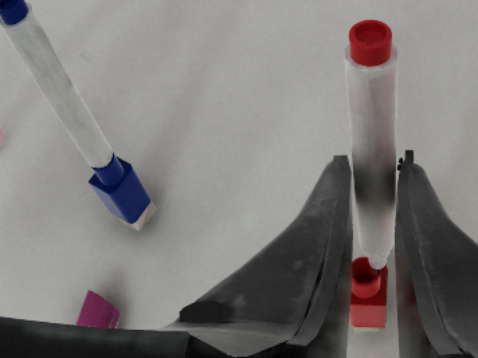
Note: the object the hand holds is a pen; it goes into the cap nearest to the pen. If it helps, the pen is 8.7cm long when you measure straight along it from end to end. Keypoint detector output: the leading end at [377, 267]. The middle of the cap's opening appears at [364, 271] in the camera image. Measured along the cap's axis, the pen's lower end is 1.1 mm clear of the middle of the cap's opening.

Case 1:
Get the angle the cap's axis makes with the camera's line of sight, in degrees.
22

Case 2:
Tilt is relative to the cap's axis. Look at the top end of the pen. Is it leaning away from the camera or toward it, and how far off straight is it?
Away from the camera, 5 degrees

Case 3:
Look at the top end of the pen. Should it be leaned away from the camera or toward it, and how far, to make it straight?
Toward the camera, 5 degrees

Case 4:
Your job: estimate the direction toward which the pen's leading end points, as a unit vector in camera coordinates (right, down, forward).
[0.01, 0.63, 0.78]

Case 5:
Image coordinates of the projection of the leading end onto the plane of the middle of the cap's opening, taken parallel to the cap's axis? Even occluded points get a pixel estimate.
[377, 269]

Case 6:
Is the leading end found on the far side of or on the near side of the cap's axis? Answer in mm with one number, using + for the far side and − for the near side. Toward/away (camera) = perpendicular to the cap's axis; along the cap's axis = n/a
+0.3

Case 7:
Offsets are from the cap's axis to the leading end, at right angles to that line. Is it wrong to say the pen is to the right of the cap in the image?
No

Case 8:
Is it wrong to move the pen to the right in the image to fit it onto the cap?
Yes

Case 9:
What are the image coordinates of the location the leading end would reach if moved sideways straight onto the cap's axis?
[364, 269]

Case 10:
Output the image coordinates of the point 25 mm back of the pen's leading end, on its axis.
[376, 221]
